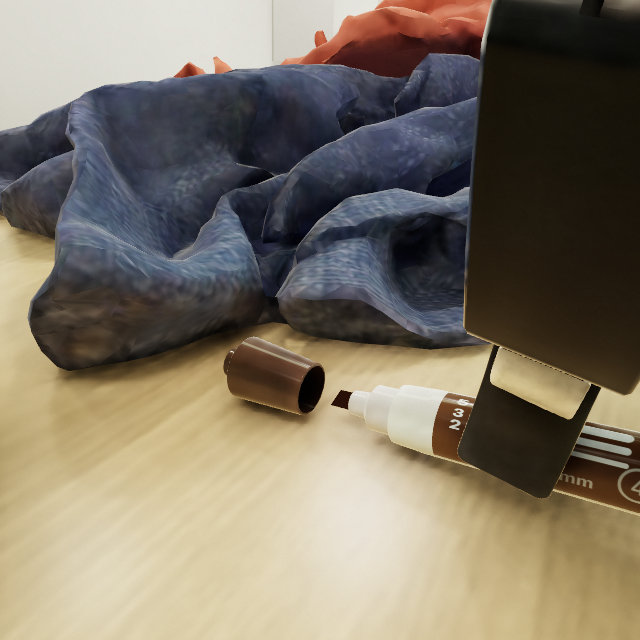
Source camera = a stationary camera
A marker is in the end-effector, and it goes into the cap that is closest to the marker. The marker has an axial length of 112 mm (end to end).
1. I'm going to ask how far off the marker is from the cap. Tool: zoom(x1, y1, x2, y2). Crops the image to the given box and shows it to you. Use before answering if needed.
zoom(260, 300, 450, 490)
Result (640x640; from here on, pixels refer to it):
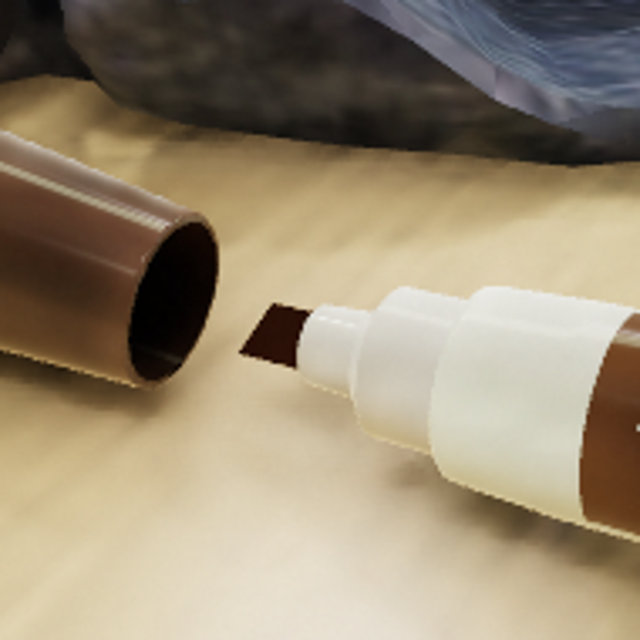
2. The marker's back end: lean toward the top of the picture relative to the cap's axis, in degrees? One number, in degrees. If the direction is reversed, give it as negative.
+4.5
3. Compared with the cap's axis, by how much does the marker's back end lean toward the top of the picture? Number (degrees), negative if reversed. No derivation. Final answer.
+4.5
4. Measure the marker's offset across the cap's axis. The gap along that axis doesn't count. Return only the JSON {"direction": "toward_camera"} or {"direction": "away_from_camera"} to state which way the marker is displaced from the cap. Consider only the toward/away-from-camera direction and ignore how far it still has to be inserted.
{"direction": "away_from_camera"}
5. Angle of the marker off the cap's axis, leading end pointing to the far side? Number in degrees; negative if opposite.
+3.8
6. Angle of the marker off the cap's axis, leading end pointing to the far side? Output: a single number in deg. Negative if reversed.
+3.8
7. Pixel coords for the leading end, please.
[246, 332]
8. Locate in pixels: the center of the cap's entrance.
[174, 301]
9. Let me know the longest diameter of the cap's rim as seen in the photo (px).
165 px
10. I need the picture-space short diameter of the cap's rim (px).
73 px
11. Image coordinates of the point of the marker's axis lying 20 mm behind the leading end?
[463, 387]
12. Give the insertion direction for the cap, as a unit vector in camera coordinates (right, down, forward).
[-0.85, -0.24, 0.46]
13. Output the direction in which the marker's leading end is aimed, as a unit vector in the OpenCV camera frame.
[-0.85, -0.15, 0.51]
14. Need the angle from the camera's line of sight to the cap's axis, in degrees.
63.6°
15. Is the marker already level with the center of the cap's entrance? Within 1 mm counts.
no
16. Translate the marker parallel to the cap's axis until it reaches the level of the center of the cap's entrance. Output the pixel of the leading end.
[189, 312]
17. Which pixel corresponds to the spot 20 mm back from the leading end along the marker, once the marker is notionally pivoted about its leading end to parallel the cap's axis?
[463, 408]
